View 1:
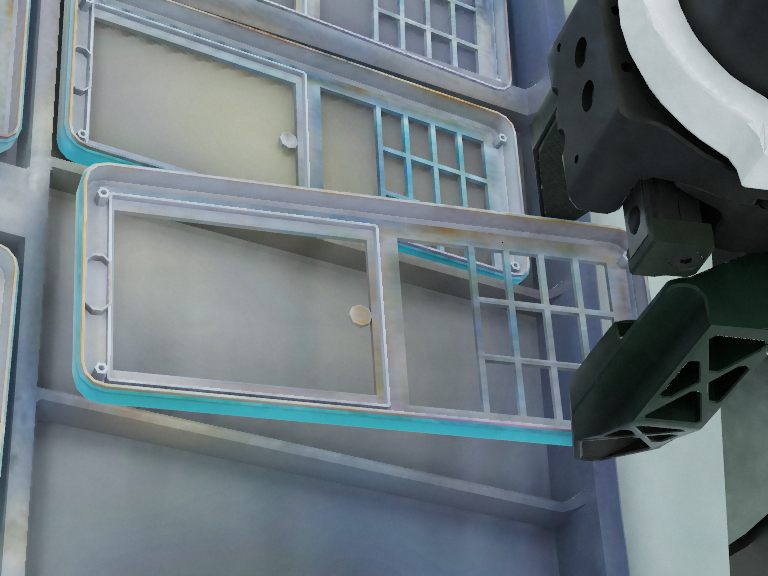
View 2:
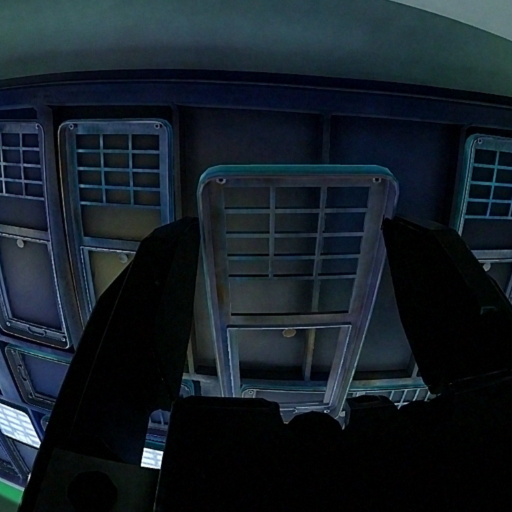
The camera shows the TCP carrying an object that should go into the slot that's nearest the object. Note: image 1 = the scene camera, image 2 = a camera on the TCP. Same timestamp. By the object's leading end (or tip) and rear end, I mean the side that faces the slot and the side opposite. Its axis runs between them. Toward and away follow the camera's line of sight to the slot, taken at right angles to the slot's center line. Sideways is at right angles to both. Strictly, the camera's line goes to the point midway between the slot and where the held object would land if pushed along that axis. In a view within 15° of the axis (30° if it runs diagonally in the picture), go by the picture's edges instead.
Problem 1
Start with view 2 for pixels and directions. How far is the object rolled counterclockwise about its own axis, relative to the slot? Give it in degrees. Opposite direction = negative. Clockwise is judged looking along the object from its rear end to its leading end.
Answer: 1
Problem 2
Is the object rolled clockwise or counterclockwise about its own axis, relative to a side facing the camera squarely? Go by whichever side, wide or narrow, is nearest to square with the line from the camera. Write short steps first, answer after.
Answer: Across its leading end, its midline runs from [215, 325] to [360, 322]
Square to the camera, that would run from [216, 331] to [361, 316]
So it's rolled about 6° clockwise
Final answer: clockwise
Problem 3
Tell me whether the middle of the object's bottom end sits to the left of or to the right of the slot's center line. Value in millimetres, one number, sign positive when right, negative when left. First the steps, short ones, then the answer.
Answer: Leading end at [289, 325], slot at [249, 265]
Gap along the axis ≈ 34.9 mm
Pushed straight in, it lands at [286, 282]
Its miss has a component of 37.7 px right
Scale that way ≈ 2.22 px/mm
Offset = 37.7 / 2.22 = 17.0 mm
Final answer: 17.0
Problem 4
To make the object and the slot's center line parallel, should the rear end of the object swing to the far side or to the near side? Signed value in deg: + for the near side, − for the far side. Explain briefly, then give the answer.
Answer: If it were straight, the object would be seen about 35° from end-on
It's seen about 48° from end-on
Its rear end leans 48 - 35 = 13° to the far side, so its leading end points to the near side
Final answer: 13
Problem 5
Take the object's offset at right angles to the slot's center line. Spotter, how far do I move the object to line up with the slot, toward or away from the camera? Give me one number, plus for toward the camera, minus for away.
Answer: +7.8 mm
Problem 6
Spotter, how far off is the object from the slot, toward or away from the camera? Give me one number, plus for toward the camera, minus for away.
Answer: -7.8 mm
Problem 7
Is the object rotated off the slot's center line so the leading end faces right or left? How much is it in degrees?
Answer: 3° left
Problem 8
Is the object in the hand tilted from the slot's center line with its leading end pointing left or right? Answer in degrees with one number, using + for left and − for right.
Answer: 3
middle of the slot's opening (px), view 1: [320, 339]
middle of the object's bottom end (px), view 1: [369, 319]
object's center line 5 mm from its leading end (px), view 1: [376, 307]
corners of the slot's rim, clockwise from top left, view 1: [44, 161], [551, 300], [579, 506], [37, 386]
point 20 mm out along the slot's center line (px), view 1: [362, 296]
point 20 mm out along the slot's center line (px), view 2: [246, 287]
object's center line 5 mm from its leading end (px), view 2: [290, 335]
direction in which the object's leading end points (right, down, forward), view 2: [0.00, -0.45, 0.89]
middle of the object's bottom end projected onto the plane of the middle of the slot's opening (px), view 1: [294, 394]
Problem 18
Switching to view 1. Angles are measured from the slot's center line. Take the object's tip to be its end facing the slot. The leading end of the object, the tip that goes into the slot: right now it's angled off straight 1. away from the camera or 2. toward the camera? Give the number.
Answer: 1
